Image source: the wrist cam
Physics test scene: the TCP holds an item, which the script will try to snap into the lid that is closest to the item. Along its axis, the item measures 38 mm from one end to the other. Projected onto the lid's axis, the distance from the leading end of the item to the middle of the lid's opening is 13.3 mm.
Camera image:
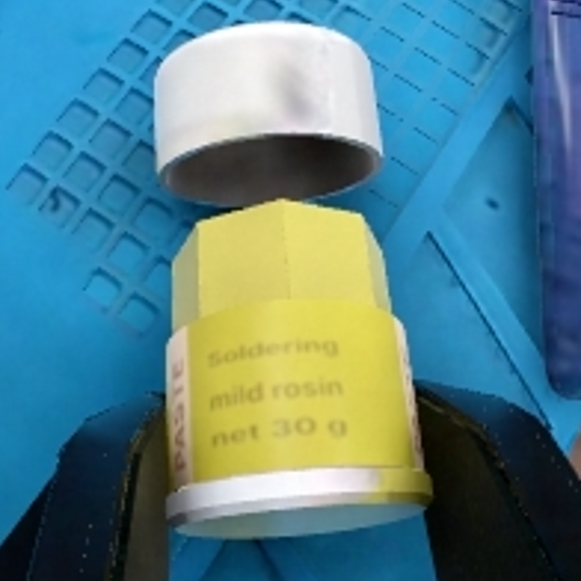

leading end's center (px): (277, 256)
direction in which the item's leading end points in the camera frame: [-0.09, -0.91, 0.41]
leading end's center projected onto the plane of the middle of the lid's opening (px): (270, 170)
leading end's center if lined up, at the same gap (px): (277, 259)
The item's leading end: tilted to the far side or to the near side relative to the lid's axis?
far side
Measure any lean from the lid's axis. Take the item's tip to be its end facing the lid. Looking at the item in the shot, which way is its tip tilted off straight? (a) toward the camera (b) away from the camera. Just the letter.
b
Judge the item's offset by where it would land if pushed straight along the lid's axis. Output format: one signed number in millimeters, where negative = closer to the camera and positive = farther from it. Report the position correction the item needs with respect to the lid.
2.3
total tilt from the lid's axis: 16 deg
